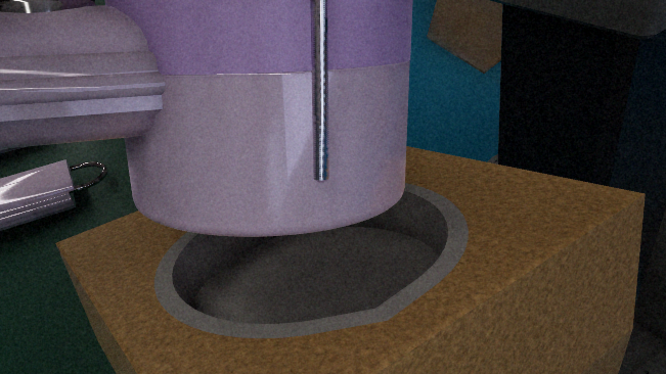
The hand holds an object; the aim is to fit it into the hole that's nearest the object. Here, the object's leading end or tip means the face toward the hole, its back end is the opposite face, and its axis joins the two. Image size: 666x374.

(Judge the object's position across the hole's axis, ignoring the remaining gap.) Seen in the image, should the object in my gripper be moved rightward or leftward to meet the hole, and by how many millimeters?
Rightward, 6 mm
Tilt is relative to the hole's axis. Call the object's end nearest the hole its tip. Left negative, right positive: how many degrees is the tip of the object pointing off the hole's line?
-10°
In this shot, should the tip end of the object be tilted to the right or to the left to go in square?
It should be tilted to the right.
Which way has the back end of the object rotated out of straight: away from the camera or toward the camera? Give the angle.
Away from the camera, 5°
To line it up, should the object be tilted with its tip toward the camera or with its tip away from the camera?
Tilt it 5° with its tip away from the camera.
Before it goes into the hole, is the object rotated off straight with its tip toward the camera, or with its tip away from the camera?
It's rotated with its tip toward the camera.
